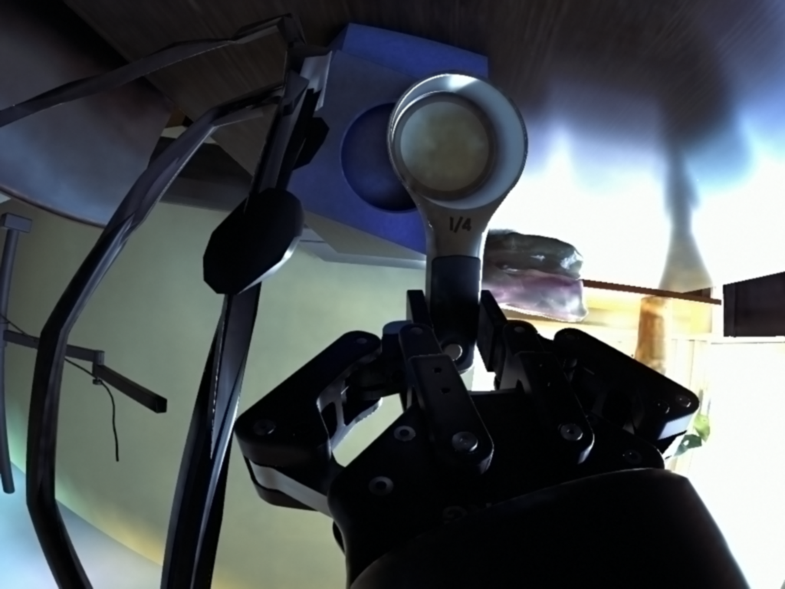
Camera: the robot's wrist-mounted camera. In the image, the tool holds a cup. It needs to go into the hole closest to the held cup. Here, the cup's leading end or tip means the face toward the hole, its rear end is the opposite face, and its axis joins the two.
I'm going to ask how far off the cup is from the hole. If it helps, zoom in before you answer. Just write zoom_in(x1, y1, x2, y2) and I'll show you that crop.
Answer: zoom_in(300, 20, 600, 320)
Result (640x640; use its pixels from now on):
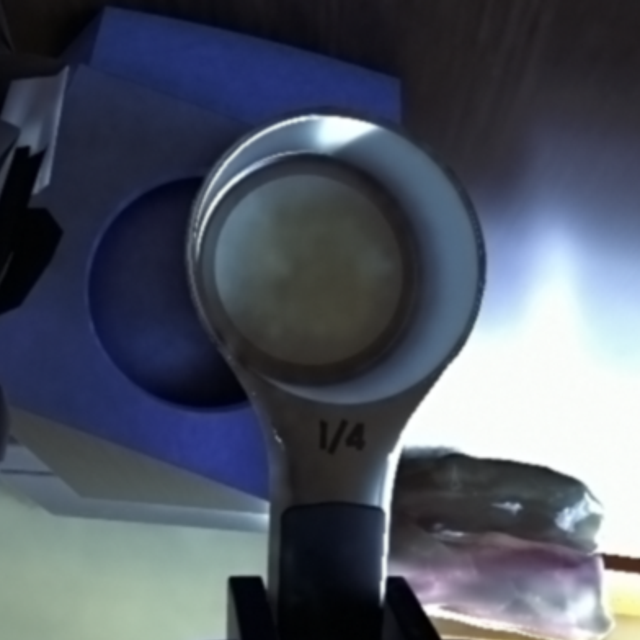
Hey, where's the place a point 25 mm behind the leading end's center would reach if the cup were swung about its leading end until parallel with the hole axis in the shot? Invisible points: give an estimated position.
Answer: [337, 261]
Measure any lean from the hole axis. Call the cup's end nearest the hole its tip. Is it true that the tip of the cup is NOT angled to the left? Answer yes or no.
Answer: no
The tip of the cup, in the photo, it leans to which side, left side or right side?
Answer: left
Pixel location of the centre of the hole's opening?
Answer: [210, 289]
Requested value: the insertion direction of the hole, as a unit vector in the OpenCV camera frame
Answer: [-0.06, -0.33, 0.94]
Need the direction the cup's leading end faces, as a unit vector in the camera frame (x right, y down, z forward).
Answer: [-0.13, -0.29, 0.95]
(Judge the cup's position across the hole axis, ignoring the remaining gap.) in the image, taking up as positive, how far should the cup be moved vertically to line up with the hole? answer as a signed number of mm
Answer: -4.7 mm
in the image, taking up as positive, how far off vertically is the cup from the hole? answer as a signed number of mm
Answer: +4.7 mm
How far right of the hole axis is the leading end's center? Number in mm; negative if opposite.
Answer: 21.0
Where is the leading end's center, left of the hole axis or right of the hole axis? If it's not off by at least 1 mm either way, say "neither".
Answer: right
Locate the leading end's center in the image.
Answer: [310, 269]
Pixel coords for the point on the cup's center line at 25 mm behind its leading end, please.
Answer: [346, 257]
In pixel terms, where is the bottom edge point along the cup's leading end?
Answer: [309, 389]
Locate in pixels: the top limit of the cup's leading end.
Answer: [309, 152]
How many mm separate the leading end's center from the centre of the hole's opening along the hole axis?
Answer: Can't tell exactly from nearly end-on: about 0 to 14 mm. A look from the side would help.
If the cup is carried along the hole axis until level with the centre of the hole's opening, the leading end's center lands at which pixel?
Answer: [305, 270]
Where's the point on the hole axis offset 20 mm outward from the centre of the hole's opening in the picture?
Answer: [218, 285]
